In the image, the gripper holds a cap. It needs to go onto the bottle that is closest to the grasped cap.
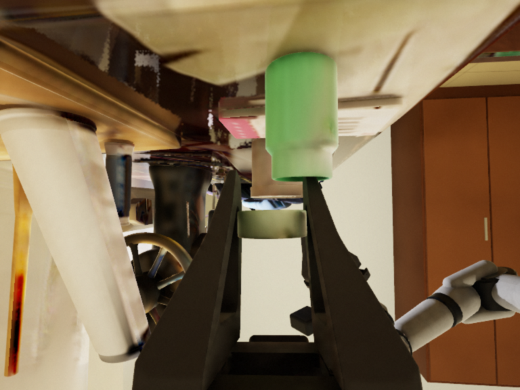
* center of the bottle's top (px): [301, 179]
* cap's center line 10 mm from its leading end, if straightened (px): [271, 234]
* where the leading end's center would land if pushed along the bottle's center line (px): [271, 180]
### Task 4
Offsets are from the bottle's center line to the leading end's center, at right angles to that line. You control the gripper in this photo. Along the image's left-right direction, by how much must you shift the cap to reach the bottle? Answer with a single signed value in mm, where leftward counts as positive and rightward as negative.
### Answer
-12.7 mm
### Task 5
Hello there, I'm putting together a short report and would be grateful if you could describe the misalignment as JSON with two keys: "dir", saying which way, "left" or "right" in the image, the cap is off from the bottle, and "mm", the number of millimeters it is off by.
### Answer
{"dir": "left", "mm": 12.7}
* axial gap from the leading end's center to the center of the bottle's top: 13.1 mm
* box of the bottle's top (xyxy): [271, 176, 332, 181]
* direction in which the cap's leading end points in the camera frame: [-0.02, -1.00, 0.08]
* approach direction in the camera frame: [0.00, -1.00, 0.04]
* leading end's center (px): [271, 210]
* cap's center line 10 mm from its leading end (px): [272, 234]
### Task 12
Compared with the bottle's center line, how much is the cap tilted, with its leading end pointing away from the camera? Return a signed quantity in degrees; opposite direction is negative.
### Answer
2
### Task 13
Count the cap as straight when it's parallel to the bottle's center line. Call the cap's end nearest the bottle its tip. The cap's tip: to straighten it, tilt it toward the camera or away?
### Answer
Toward, by 2°.
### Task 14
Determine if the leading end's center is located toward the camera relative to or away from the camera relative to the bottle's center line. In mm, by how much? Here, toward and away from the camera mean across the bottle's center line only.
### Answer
Can't tell exactly from this view: somewhere between 6.0 mm toward and 10.0 mm away. I'd look again from closer, or from another side.
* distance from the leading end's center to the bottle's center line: 13.1 mm
